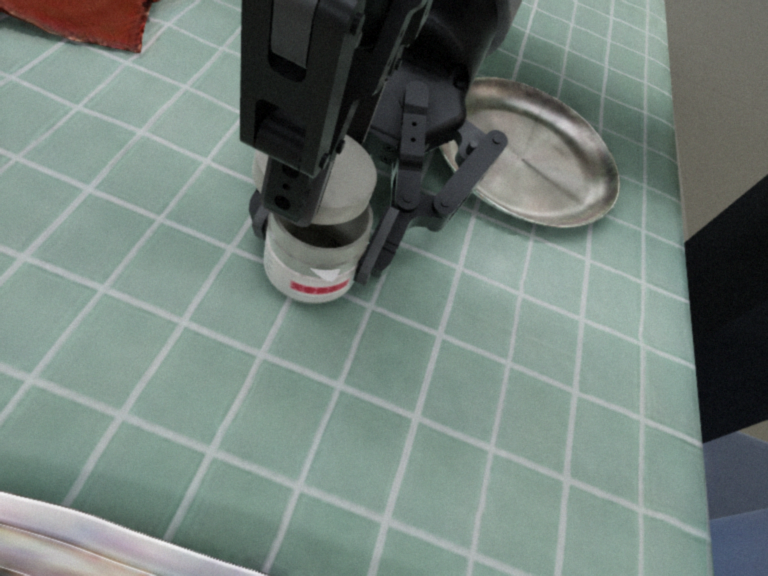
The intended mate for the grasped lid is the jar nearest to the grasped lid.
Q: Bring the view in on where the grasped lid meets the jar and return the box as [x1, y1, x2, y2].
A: [200, 100, 430, 330]
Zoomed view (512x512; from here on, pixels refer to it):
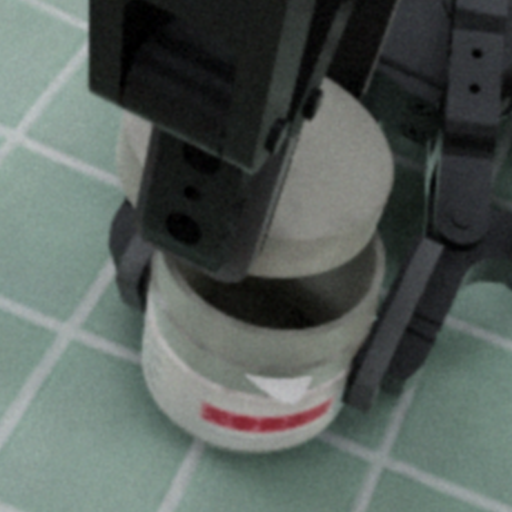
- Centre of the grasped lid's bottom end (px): (251, 179)
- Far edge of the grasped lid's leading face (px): (269, 98)
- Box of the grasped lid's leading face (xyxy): [115, 89, 377, 278]
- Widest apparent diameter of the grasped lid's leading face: 271 px
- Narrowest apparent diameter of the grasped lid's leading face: 176 px
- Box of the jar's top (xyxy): [159, 161, 384, 337]
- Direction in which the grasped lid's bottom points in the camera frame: [-0.32, 0.58, 0.75]
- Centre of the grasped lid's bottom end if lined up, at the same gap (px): (282, 217)
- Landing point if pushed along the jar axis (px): (245, 207)

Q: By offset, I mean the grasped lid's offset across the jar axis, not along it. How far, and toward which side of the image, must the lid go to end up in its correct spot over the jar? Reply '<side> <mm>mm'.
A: right 7.5mm

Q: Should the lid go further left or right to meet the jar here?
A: right

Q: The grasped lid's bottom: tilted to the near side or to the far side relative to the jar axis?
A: Near side

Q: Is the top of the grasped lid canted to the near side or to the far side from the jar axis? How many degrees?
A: Far side, 5 degrees

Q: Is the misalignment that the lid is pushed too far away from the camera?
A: Yes

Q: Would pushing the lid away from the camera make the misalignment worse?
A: Yes

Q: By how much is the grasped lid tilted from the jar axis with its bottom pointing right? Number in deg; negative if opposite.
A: -4

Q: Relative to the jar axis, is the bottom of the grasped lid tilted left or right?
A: Left
